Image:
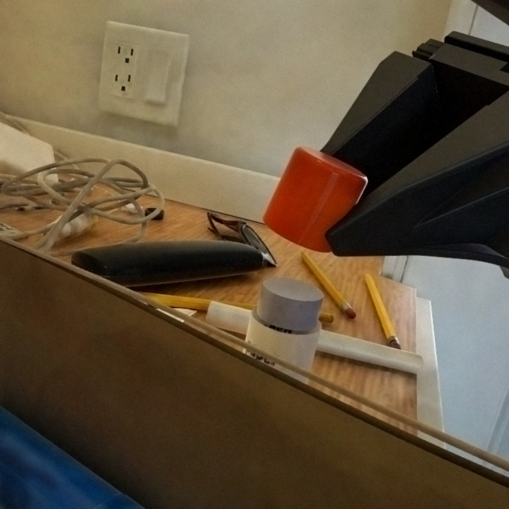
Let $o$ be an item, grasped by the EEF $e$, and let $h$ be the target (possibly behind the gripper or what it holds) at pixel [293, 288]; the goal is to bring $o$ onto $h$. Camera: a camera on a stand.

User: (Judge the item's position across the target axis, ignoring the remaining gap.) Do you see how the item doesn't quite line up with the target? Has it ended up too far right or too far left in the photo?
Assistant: It's ended up too far left.

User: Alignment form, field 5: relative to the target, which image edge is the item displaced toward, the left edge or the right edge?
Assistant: Left edge

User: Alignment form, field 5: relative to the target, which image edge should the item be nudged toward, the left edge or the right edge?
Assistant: Right edge

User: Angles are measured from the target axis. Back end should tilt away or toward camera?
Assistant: away

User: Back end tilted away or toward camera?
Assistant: toward

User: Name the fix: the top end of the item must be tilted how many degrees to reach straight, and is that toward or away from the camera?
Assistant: 2 degrees away from the camera

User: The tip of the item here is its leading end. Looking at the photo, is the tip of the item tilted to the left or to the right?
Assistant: To the left.

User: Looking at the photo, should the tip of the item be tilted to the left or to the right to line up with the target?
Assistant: To the right.

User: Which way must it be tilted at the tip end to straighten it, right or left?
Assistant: right

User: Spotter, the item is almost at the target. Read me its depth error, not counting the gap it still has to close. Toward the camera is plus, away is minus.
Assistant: -3.6 mm
